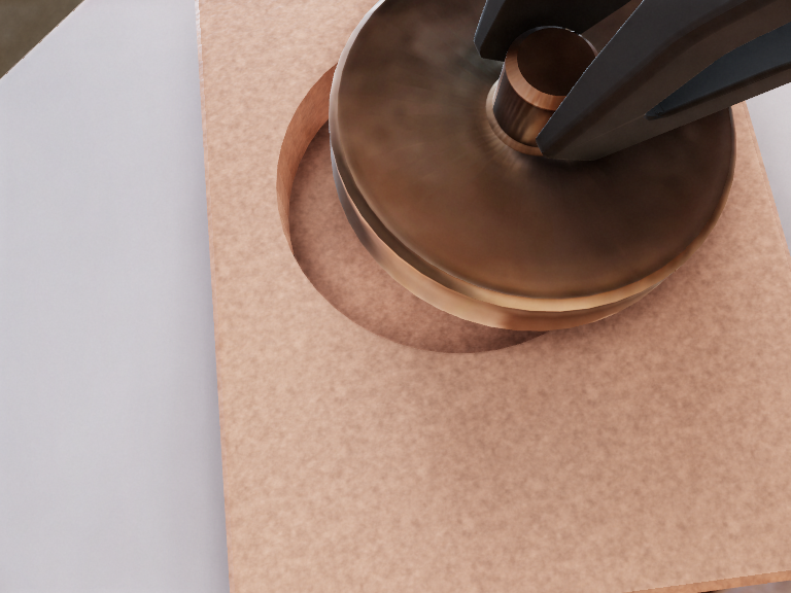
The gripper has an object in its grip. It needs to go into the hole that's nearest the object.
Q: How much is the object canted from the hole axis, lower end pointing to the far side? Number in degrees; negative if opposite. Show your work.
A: If it were straight, the object would be seen about 28° from end-on
It's seen about 31° from end-on
Its rear end leans 31 - 28 = 3° to the far side, so its lower end points to the near side
So: -3

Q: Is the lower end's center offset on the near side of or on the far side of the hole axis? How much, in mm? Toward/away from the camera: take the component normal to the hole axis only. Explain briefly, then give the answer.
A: Lower end at (519, 152), hole at (455, 177)
Gap along the axis ≈ 7.9 mm
Pushed straight in, it lands at (513, 171)
Its miss has a component of 17.9 px to the far side
Scale that way ≈ 4.7 px/mm
Offset = 17.9 / 4.7 = 3.8 mm
So: 3.8 mm to the far side
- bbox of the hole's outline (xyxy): [277, 23, 637, 353]
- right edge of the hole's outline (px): (634, 216)
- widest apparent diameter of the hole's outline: 360 px
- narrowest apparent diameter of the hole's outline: 328 px
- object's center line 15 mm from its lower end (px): (537, 107)
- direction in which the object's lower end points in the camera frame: [-0.05, 0.31, 0.95]
